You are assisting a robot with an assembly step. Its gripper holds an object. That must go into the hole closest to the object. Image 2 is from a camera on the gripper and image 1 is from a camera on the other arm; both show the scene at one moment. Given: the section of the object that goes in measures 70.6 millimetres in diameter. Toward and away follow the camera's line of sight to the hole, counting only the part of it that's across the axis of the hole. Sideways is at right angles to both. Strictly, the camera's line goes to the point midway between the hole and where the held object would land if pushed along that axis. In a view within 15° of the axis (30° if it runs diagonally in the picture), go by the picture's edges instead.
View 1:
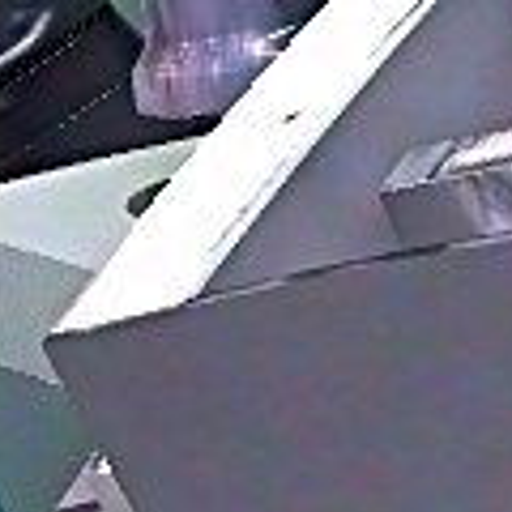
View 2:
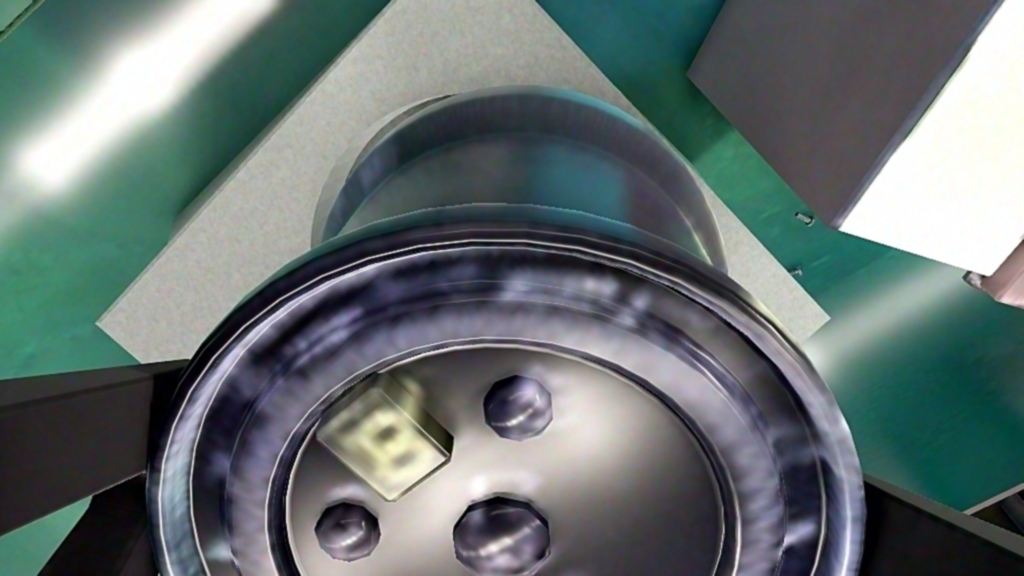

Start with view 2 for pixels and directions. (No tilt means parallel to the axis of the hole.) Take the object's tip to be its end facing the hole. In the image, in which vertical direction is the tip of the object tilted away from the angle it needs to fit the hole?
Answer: Up
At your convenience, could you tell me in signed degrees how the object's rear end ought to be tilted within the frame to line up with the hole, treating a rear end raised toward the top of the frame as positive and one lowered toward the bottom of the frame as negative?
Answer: +10°
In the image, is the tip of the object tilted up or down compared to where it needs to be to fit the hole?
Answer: up
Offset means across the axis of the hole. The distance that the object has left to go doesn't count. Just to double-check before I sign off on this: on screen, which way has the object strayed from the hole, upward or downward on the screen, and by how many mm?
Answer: Upward, 2.7 mm
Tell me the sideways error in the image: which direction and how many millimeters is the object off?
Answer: Right, 11.4 mm
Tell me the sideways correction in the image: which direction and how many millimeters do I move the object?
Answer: Left, 11.4 mm
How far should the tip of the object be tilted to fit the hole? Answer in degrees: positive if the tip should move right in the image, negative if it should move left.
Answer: -2°
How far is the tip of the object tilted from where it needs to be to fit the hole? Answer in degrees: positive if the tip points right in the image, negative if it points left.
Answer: +2°
